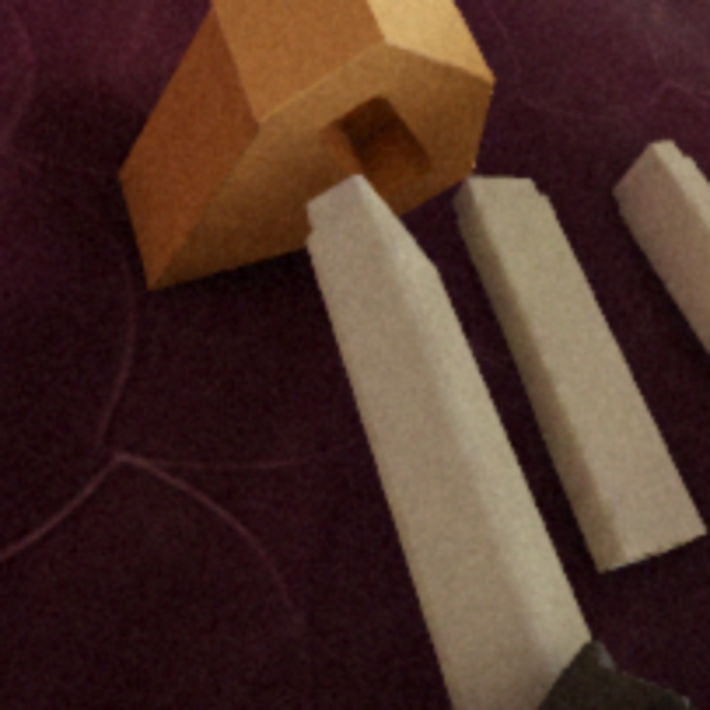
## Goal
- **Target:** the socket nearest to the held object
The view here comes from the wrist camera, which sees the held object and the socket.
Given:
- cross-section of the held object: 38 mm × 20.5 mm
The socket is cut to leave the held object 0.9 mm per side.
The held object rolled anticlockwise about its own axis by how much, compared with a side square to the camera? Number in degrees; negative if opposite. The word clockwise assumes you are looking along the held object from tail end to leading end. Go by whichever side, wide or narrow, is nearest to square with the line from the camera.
15

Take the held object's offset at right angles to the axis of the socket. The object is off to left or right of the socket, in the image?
Left

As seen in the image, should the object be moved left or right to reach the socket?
Right

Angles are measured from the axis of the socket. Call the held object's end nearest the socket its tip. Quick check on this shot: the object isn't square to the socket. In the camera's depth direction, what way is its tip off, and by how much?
Away from the camera, 7°

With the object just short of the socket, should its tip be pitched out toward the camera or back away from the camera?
Out toward the camera

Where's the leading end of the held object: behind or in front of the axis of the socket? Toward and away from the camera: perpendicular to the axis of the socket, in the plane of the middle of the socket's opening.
In front

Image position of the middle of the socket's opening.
x=379, y=152

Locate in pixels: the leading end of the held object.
x=364, y=226

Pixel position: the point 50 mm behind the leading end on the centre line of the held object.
x=423, y=385

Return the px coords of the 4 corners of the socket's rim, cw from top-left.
x=311, y=134, x=381, y=90, x=437, y=166, x=377, y=202

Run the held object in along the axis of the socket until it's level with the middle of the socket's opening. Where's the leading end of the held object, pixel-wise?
x=329, y=140

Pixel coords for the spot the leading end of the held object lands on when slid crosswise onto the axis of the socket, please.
x=414, y=233
